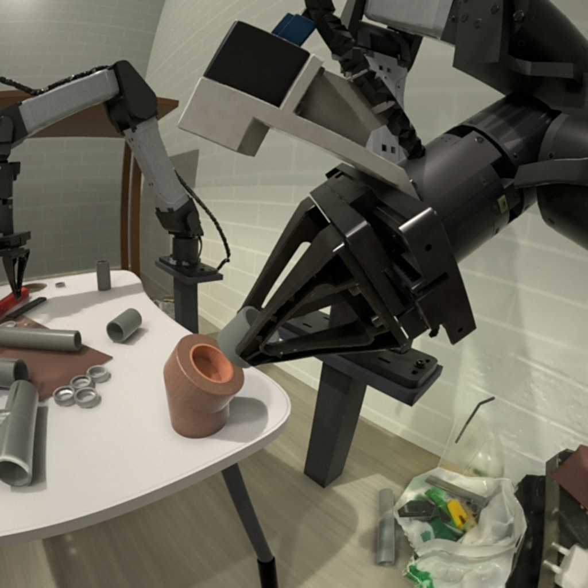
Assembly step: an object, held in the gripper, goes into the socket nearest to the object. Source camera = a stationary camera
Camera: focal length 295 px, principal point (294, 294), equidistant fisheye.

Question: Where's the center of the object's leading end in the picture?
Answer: (235, 349)
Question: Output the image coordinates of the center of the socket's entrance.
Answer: (212, 362)
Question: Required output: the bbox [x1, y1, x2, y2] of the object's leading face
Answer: [216, 330, 253, 368]
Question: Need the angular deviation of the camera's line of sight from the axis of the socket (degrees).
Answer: 51 degrees
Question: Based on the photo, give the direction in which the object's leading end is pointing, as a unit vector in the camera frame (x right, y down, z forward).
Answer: [-0.70, 0.65, 0.30]
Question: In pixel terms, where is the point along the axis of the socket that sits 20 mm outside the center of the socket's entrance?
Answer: (227, 343)
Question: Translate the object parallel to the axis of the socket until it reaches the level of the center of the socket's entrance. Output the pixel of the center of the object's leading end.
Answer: (208, 382)
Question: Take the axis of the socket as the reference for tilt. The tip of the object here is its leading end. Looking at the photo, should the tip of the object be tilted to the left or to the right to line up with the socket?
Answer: To the right.
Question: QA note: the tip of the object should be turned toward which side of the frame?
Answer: Right
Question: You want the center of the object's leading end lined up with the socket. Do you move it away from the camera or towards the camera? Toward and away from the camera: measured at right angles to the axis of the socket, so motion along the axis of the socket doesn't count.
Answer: away
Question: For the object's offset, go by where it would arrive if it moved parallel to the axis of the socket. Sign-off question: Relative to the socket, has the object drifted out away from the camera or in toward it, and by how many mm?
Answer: In toward the camera, 17 mm
